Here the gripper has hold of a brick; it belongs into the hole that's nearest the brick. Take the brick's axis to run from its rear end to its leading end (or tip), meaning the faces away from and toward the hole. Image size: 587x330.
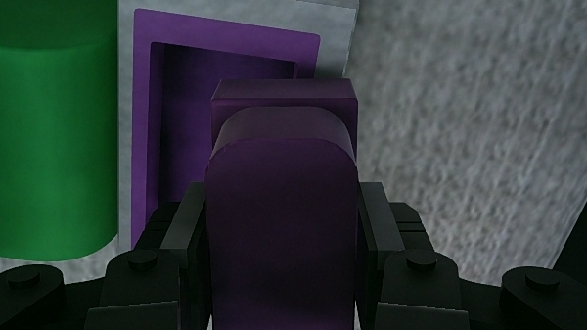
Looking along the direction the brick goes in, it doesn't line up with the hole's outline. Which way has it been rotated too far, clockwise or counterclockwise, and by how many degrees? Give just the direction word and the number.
counterclockwise 9
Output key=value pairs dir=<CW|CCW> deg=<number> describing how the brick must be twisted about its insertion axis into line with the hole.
dir=CW deg=9
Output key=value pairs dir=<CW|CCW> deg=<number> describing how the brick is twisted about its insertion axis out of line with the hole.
dir=CCW deg=9
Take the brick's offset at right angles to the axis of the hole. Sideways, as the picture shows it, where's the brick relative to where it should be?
Too far right
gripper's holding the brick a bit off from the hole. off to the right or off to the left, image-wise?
to the right
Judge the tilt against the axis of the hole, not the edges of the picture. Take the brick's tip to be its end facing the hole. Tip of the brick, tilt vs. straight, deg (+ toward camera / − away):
-14°
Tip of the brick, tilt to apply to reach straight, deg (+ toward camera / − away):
14°
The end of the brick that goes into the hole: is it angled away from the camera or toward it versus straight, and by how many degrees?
Away from the camera, 14°
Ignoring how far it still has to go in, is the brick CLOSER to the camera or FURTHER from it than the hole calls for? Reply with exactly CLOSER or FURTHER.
FURTHER
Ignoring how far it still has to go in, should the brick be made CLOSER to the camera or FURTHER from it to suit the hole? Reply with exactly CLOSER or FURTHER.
CLOSER
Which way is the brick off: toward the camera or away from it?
Away from the camera, 1.1 mm.
